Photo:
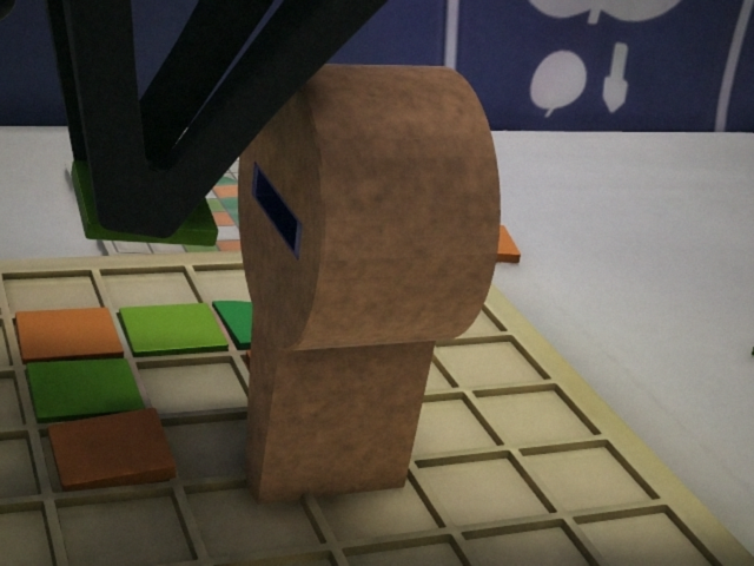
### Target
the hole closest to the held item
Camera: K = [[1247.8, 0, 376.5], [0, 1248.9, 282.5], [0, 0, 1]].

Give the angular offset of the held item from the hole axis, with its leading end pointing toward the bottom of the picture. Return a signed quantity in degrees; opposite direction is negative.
6

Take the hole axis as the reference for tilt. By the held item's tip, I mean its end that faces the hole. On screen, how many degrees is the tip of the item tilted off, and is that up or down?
6°, down

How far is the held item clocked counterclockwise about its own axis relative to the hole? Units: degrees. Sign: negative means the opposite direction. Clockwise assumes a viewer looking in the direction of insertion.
-7

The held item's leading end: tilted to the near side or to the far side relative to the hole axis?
Far side

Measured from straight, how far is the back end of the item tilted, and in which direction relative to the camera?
2°, toward the camera

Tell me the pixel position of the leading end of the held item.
x=205, y=206

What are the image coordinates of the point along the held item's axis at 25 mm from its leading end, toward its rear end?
x=84, y=196

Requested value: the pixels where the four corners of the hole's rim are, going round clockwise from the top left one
x=258, y=168, x=297, y=221, x=294, y=251, x=255, y=196

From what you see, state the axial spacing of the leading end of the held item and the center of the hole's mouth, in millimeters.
14 mm

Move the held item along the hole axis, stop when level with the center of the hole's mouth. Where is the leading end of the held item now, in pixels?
x=271, y=205
